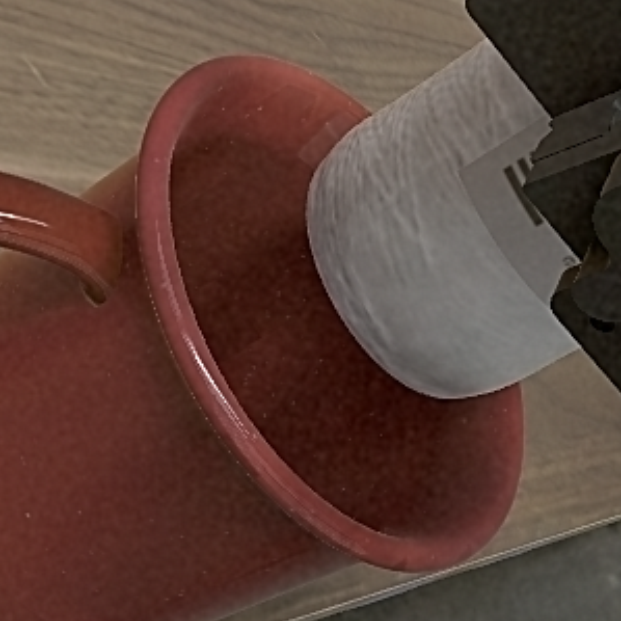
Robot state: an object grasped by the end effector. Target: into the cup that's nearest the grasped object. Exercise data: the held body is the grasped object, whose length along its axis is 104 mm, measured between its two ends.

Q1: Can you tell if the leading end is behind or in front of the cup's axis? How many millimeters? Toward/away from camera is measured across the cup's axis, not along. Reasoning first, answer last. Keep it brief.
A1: Leading end at (381, 284), cup at (364, 293)
Gap along the axis ≈ 3.4 mm
Pushed straight in, it lands at (366, 292)
Its miss has a component of 2.0 px away from the viewer
Scale that way ≈ 3.08 px/mm
Offset = 2.0 / 3.08 = 0.6 mm
Final answer: behind, 0.6 mm
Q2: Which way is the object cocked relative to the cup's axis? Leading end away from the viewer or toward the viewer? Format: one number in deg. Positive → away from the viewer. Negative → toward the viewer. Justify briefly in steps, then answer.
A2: If it were straight, the object would be seen about 59° from end-on
It's seen about 63° from end-on
Its back end leans 63 - 59 = 4° away from the viewer, so its leading end points toward the viewer
Final answer: -4
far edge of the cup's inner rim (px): (464, 238)
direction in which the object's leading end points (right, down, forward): [-0.79, 0.48, 0.39]
